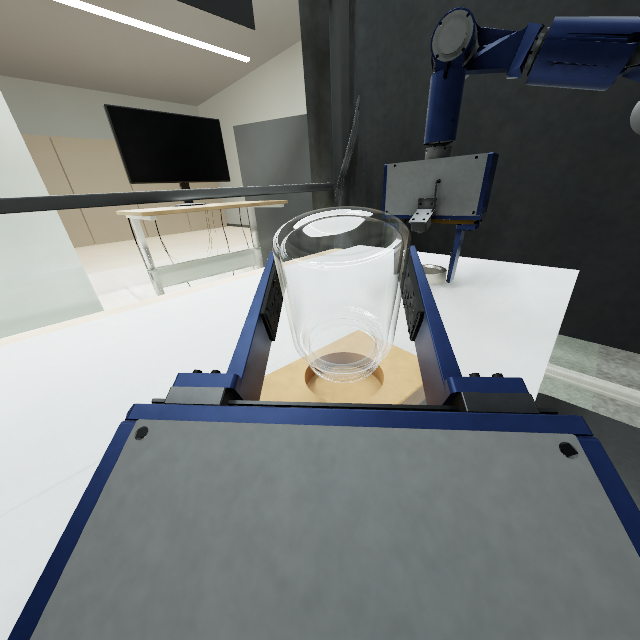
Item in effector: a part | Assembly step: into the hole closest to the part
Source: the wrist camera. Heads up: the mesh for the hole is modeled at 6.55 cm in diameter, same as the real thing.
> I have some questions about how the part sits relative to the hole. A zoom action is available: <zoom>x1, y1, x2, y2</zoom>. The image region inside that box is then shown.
<zoom>210, 180, 480, 450</zoom>
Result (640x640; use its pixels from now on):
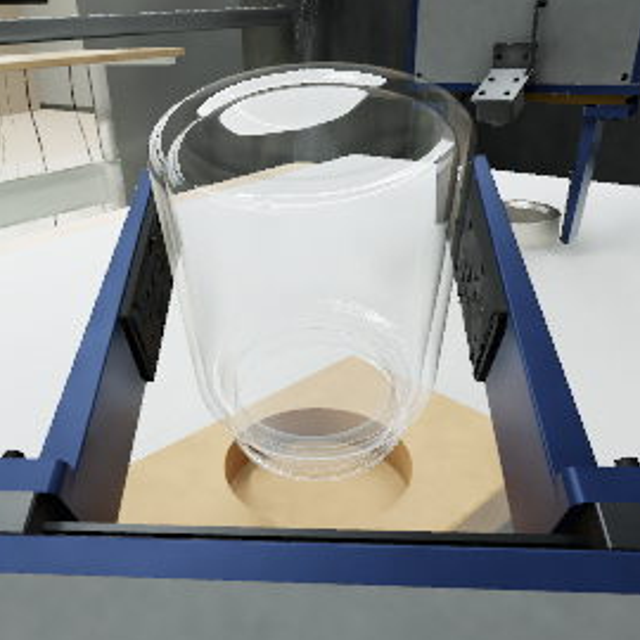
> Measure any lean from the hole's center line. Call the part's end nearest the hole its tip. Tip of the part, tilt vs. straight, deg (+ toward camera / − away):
-16.7°
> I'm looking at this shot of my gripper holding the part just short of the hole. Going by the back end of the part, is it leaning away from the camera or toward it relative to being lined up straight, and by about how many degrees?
Toward the camera, 16.7°
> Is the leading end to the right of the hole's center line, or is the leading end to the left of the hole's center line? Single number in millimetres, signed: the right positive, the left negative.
-0.3
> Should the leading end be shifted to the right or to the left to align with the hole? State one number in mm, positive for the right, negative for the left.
0.3
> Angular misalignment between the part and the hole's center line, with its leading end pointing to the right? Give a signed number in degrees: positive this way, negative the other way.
0.0
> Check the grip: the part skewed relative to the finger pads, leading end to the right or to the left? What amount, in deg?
0.3° left
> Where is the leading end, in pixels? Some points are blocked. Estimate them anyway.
(315, 406)
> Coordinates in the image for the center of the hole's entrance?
(316, 459)
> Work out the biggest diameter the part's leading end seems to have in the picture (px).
179
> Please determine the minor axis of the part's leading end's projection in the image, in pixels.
139
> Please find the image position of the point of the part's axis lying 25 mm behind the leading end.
(314, 355)
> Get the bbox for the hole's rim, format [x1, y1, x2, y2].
[224, 407, 412, 527]
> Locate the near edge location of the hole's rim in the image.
(318, 528)
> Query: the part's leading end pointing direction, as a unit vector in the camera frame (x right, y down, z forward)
[0.07, 0.73, 0.68]
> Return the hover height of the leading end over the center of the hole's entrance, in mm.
20.3
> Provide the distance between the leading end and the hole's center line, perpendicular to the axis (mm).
3.0
